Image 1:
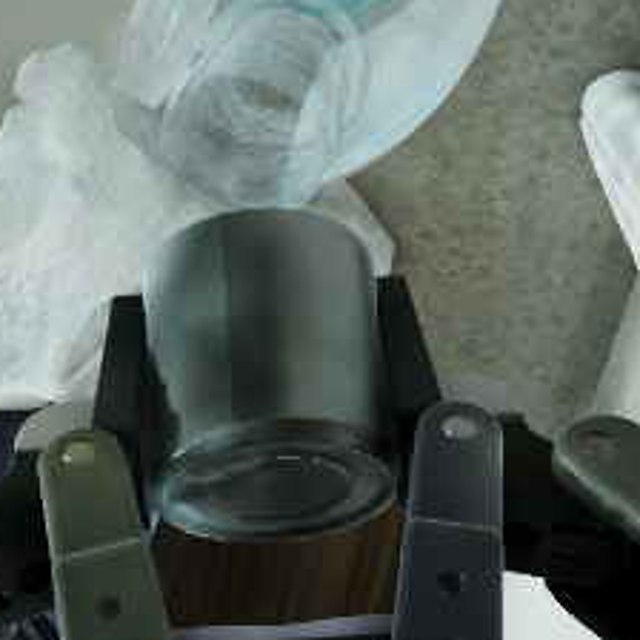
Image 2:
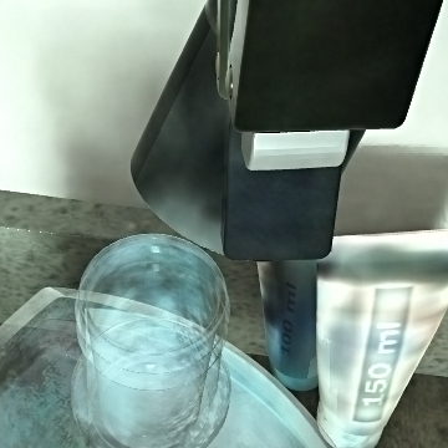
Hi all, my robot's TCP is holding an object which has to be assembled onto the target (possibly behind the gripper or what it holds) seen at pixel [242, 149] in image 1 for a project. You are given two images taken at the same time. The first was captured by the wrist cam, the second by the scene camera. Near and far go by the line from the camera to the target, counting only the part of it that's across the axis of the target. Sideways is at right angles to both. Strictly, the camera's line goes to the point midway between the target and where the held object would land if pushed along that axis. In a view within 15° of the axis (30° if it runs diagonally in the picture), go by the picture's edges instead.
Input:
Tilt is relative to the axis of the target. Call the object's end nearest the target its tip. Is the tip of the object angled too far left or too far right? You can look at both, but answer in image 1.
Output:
Too far left
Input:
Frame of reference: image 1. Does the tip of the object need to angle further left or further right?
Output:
Further right
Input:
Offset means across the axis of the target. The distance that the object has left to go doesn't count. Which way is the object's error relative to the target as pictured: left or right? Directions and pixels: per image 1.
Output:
Right
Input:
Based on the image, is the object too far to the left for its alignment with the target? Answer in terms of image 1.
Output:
No
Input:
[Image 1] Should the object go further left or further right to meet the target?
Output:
left
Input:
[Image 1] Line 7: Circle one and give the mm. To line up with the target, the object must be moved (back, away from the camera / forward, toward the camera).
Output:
Forward, toward the camera, 10.8 mm
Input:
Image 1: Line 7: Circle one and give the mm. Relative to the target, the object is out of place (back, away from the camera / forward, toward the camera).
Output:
Back, away from the camera, 10.8 mm
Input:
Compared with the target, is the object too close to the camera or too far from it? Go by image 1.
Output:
Too far
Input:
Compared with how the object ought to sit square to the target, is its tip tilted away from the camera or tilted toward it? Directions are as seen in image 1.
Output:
Toward it
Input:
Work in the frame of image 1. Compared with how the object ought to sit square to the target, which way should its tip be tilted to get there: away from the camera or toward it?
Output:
Away from the camera
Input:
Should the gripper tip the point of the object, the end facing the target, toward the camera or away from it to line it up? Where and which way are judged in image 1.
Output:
Away from it
